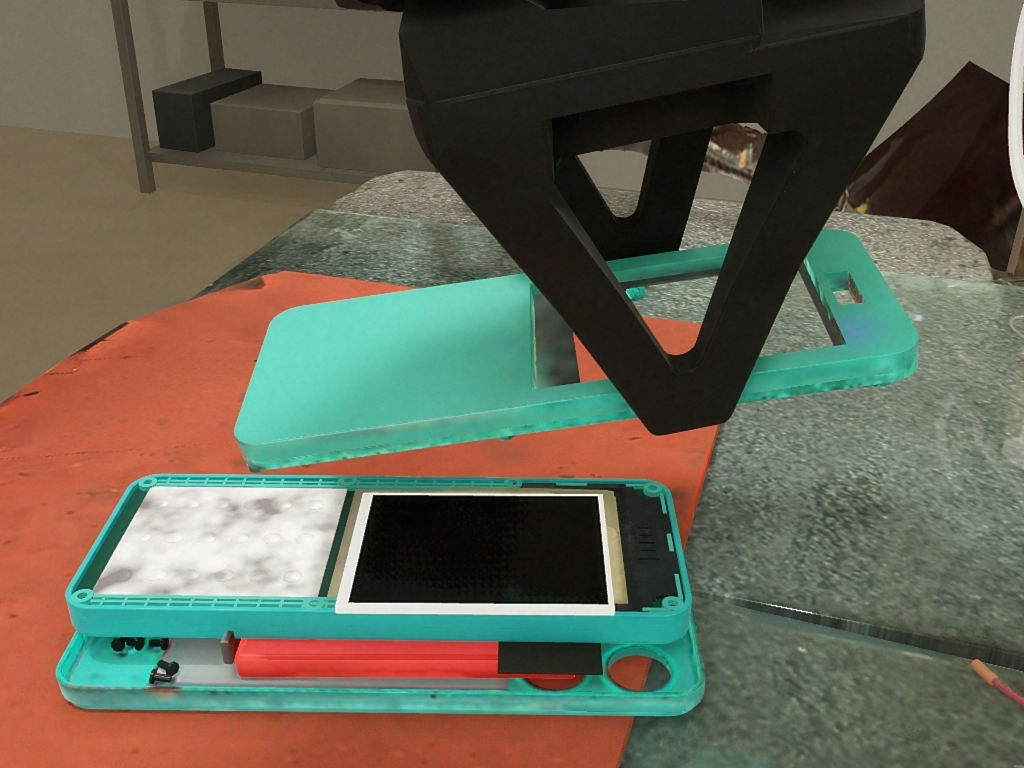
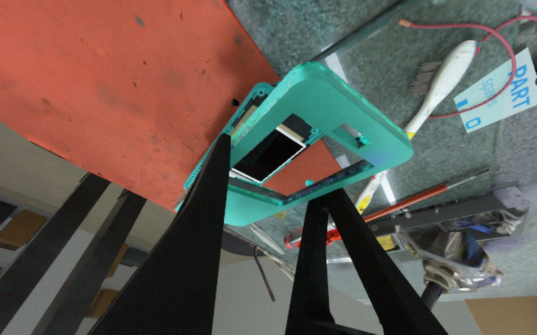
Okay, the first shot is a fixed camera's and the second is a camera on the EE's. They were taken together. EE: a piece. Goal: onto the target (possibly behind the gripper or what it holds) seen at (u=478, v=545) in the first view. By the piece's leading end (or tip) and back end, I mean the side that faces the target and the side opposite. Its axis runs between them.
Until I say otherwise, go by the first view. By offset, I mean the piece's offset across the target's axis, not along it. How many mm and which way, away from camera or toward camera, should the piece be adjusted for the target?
10.6 mm toward the camera.
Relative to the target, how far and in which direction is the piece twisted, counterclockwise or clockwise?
It's twisted 2° counterclockwise.
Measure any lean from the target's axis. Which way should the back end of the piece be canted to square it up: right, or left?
It should be canted right.
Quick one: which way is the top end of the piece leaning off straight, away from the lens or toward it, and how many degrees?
Toward the lens, 6°
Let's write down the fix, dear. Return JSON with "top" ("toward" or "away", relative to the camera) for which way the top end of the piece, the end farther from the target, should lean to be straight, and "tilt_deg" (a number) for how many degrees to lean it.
{"top": "away", "tilt_deg": 6}
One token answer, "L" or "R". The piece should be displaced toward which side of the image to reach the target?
L
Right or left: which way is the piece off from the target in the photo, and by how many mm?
Right, 16.1 mm
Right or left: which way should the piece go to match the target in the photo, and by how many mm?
Left, 16.1 mm
